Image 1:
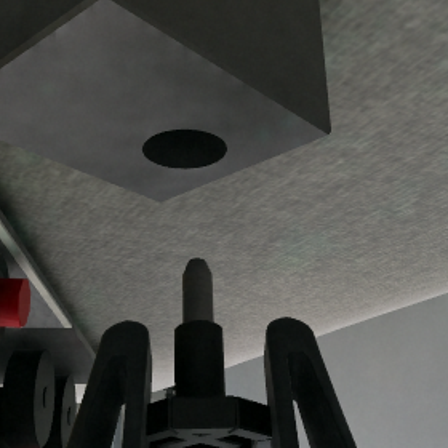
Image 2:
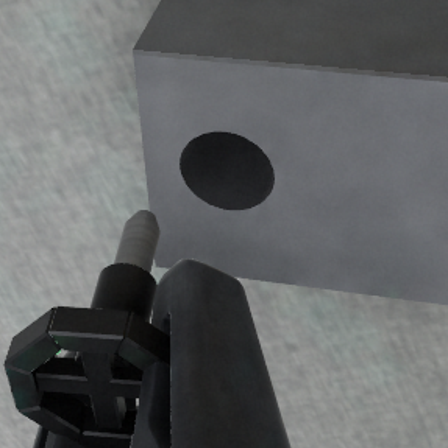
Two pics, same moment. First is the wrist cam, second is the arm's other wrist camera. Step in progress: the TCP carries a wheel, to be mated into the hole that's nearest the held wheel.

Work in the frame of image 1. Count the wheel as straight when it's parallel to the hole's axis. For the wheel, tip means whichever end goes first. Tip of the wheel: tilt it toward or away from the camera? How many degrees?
Toward, 8°
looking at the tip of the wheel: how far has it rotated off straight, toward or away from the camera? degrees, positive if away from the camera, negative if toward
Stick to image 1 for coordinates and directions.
+8°
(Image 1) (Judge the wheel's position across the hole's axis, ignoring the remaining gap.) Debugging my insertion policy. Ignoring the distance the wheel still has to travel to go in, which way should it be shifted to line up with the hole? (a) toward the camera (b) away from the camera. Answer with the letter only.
a
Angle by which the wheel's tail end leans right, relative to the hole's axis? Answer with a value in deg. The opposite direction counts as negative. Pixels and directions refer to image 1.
0
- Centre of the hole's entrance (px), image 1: (184, 150)
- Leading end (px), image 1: (197, 260)
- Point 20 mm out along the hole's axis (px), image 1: (185, 276)
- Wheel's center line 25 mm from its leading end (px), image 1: (200, 426)
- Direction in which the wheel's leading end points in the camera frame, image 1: [-0.03, -0.86, 0.51]
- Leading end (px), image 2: (145, 216)
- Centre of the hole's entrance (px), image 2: (226, 171)
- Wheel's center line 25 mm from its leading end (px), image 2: (103, 375)
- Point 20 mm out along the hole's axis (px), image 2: (186, 269)
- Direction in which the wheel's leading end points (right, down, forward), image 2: [0.17, -0.68, 0.71]
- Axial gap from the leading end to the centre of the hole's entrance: 15.3 mm
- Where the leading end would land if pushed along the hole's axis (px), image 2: (179, 145)
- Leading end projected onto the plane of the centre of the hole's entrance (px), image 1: (195, 170)
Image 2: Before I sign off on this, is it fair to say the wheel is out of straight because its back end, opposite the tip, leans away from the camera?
Yes
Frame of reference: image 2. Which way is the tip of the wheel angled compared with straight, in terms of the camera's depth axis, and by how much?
Toward the camera, 3°
